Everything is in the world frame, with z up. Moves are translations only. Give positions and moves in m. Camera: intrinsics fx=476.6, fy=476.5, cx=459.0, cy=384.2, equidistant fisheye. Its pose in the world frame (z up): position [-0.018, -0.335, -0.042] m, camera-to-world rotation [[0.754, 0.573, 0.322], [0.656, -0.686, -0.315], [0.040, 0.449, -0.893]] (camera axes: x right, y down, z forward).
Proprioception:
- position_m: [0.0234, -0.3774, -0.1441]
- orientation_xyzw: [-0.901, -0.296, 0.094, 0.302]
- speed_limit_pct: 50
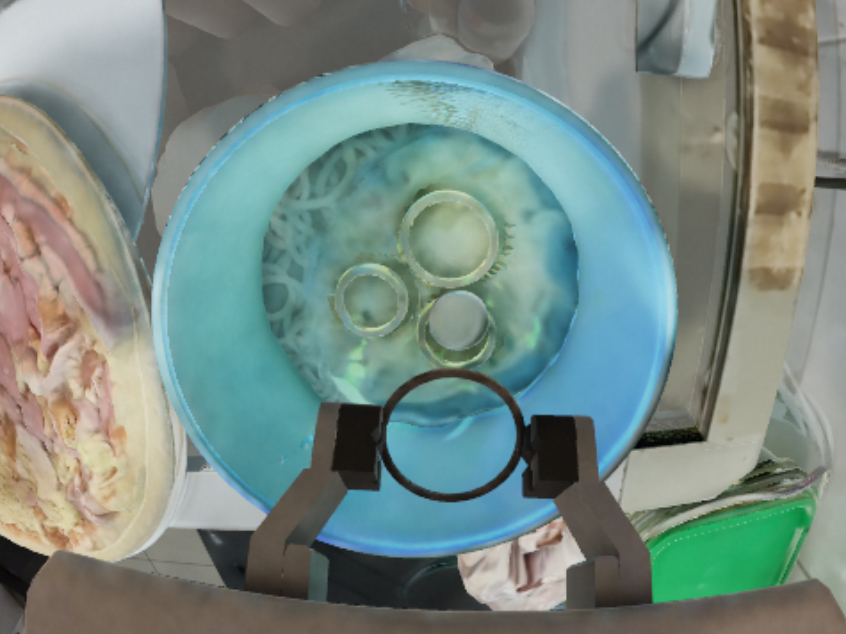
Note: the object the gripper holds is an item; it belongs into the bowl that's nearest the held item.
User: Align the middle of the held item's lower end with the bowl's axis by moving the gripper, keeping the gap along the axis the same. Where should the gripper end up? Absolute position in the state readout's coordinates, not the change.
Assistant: [0.0055, -0.3756, -0.1441]
